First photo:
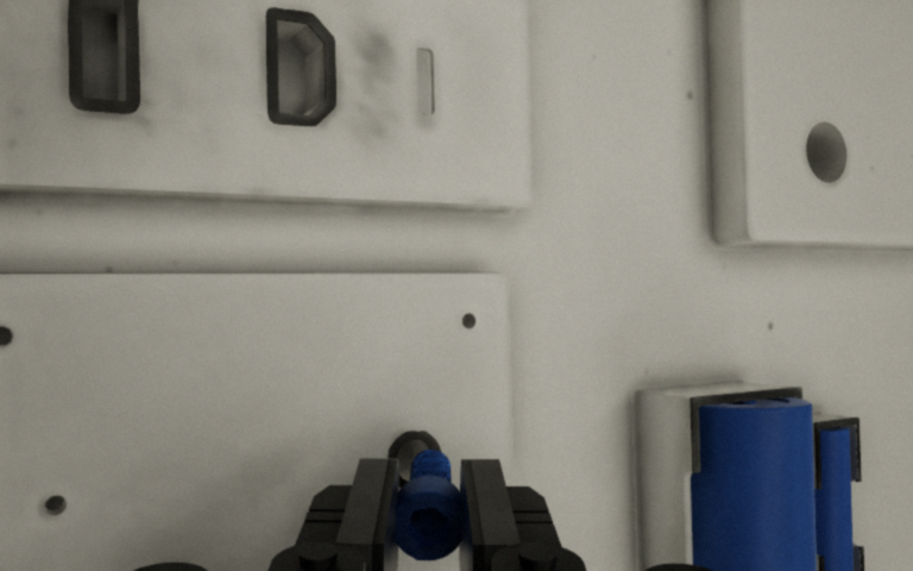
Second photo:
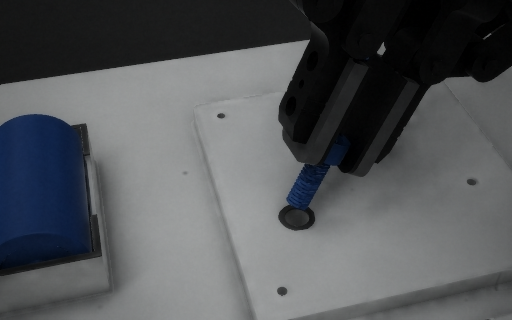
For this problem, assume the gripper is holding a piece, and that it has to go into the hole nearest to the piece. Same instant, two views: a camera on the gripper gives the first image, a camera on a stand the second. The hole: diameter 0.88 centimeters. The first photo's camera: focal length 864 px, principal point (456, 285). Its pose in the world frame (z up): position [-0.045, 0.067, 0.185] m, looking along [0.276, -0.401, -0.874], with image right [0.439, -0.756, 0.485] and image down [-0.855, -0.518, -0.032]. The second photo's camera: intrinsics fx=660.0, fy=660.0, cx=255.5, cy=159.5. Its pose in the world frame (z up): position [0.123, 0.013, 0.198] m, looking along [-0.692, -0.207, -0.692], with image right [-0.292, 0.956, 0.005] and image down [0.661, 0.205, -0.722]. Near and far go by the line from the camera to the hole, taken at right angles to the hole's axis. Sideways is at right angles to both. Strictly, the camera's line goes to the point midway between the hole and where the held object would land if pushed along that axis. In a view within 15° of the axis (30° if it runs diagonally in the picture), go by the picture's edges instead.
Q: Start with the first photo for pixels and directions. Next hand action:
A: Tilt the piece's rear end 19 degrees up in the image and 22 degrees farther from the camera, pivoting on its leading end. Shift the piece 1 mm closer to the camera. Then push it straight in.
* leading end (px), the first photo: (430, 467)
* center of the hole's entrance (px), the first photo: (415, 460)
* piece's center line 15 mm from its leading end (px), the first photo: (430, 496)
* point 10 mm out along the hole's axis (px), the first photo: (437, 468)
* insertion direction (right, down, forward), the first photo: [-0.49, 0.03, 0.87]
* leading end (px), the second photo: (296, 203)
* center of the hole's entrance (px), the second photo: (296, 216)
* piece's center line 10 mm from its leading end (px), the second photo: (308, 180)
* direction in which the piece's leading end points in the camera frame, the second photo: [-0.40, 0.82, 0.40]
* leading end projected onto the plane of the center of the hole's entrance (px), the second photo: (295, 216)
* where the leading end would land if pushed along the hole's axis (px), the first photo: (416, 462)
